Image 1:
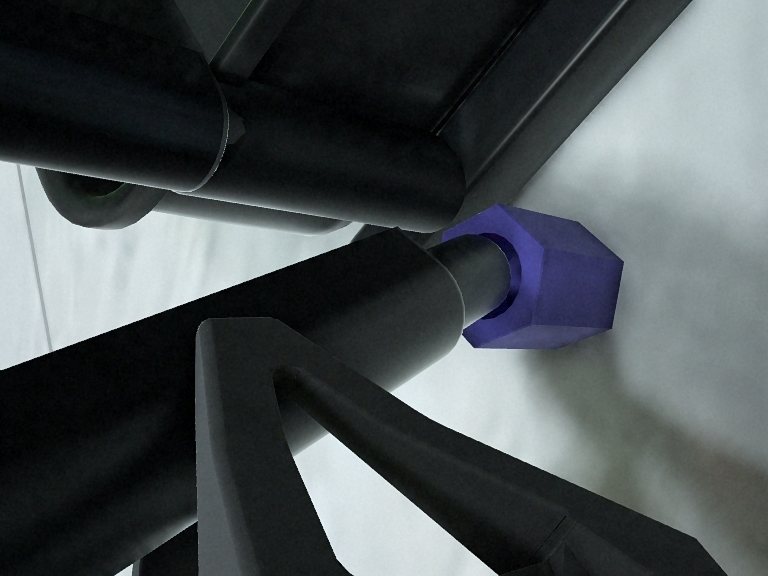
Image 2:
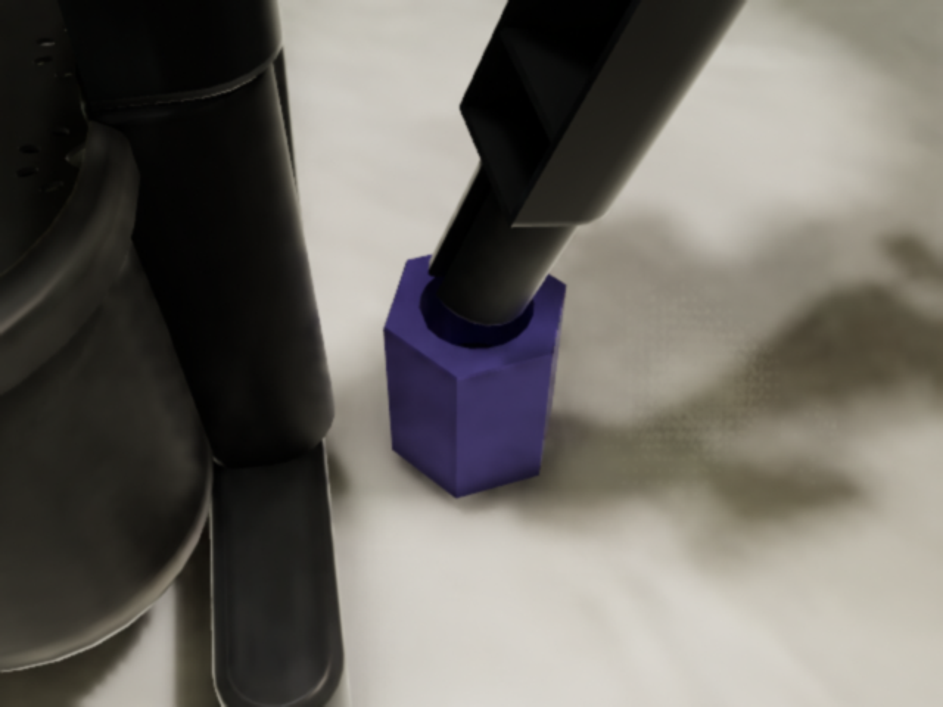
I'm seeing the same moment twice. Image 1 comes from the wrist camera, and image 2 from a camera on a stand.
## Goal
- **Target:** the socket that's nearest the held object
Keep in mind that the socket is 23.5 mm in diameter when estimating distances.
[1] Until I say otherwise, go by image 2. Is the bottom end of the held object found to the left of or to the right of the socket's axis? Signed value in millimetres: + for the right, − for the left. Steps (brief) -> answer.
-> Leading end at (476, 285), socket at (476, 304)
Gap along the axis ≈ 5.0 mm
Pushed straight in, it lands at (476, 302)
Its miss has a component of 0.5 px to the left
Scale that way ≈ 4.87 px/mm
Offset = 0.5 / 4.87 = 0.1 mm
So: -0.1
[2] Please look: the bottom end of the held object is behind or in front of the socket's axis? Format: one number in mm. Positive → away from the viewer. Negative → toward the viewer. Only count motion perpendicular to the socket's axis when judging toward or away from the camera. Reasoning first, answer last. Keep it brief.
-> Image 2: leading end at (476, 285), socket at (476, 304)
Image 1: leading end at (475, 272), socket at (484, 275)
Let g be the gap along the axis, d the offset away from image 2's camera, and s the offset to the right in image 2
s ≈ -0.1 mm
In image 2 it looks 3.9 mm out along the axis: 0.68 g + 0.74 d = 3.9
In image 1 it looks 2.5 mm out along the axis: 0.59 g - 0.65 d - 0.49 s = 2.5
Solving: g = 4.9 mm, d = 0.7 mm
So: +0.7
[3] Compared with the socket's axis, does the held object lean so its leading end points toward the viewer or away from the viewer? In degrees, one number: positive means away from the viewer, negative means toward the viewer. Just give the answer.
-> +1
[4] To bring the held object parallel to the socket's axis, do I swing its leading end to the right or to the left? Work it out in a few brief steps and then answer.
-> Leading end at (476, 285)
50 mm back along its center line: (584, 98)
If it were straight, that would be at (482, 77)
The difference has a component of 103.0 px to the right
At about 5.99 px/mm, that's 103.0 / 5.99 = 17.2 mm
Its back end leans asin(17.2 / 50) = 20° that way, so its leading end points to the left
So: Right
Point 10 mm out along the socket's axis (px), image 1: (462, 273)
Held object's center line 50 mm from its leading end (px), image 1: (374, 326)
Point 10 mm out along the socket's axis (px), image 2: (477, 270)
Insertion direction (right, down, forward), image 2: [-0.01, 0.64, 0.77]
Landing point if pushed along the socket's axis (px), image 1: (486, 274)
